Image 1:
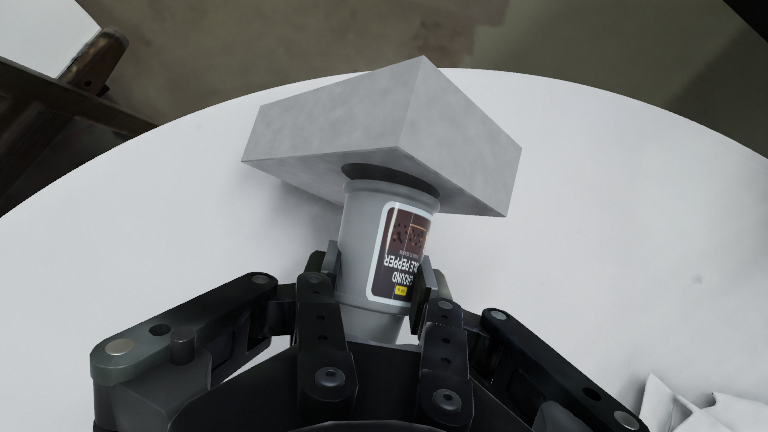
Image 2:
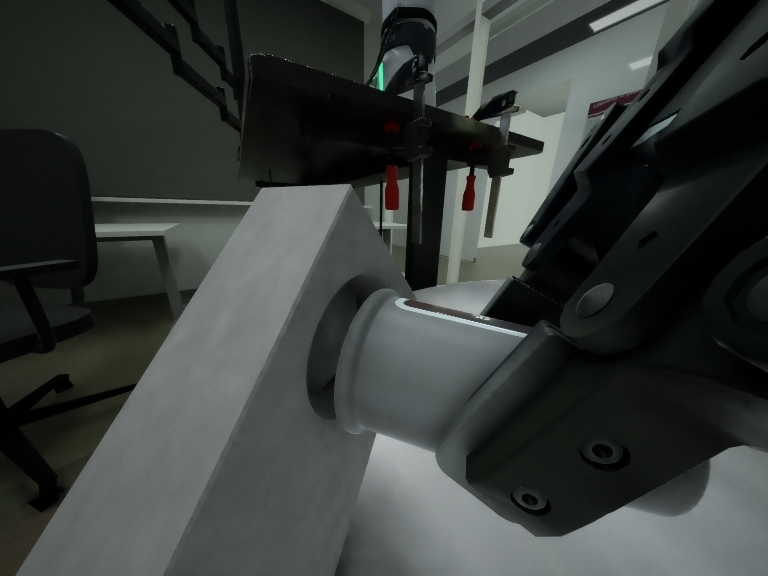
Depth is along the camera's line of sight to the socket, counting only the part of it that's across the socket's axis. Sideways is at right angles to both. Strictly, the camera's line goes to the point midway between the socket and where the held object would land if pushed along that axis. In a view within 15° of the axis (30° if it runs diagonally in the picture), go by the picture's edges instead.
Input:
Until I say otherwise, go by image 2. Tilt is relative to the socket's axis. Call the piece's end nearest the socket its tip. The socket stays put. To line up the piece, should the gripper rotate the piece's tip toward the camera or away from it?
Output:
Rotate the tip 3° away from the camera.
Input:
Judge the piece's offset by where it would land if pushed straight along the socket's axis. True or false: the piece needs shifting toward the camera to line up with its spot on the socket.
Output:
True
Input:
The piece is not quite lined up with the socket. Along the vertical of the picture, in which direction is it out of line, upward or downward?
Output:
Downward
